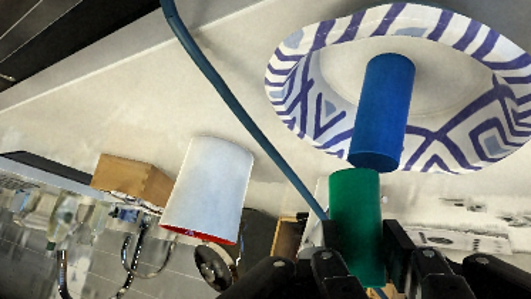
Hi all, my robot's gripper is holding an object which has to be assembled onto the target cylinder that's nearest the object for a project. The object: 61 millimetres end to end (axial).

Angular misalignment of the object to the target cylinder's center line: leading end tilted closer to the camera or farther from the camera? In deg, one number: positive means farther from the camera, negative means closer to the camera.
0
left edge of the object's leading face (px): (327, 177)
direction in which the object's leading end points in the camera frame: [-0.02, -0.98, 0.21]
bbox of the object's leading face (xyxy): [327, 166, 379, 184]
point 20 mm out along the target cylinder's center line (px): (365, 197)
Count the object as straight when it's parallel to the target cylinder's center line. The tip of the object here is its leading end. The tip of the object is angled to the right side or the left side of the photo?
It is angled to the left side.
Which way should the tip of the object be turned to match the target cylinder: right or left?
Right
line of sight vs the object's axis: 71°
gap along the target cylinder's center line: 10.1 mm
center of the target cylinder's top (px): (372, 163)
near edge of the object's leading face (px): (354, 166)
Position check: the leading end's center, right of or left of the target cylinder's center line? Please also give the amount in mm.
9.1 mm left
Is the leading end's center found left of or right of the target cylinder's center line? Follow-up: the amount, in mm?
9.1 mm left
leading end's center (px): (353, 176)
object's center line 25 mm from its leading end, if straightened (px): (344, 219)
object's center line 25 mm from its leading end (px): (355, 220)
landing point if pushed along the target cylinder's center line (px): (356, 159)
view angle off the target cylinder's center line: 68°
